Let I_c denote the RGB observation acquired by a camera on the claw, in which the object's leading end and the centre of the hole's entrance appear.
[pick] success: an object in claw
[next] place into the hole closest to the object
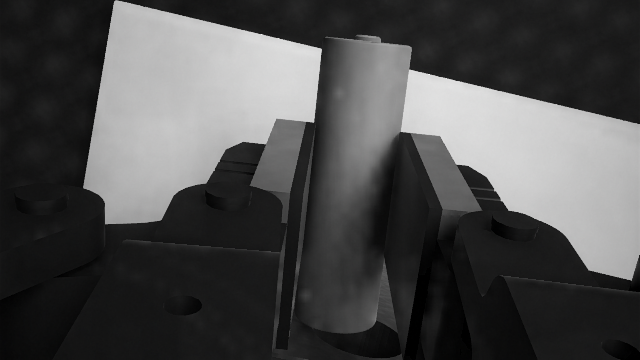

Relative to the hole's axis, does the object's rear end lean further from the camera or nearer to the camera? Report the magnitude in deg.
Nearer, 1°

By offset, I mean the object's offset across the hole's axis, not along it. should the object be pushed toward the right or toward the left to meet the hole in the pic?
toward the right

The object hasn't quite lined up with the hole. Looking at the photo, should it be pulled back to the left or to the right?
It should be pulled back to the right.

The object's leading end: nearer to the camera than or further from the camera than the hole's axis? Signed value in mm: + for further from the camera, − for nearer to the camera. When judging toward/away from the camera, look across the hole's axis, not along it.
+0.1

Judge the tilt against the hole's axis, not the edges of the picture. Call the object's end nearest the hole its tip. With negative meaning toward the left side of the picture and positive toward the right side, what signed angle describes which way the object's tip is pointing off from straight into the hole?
+6°
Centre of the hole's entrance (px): (358, 333)
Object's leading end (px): (334, 318)
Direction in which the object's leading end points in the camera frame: [-0.11, 0.97, 0.20]
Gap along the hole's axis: 1.6 mm
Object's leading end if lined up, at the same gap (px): (360, 325)
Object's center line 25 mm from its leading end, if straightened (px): (366, 188)
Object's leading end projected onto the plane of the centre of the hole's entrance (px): (332, 326)
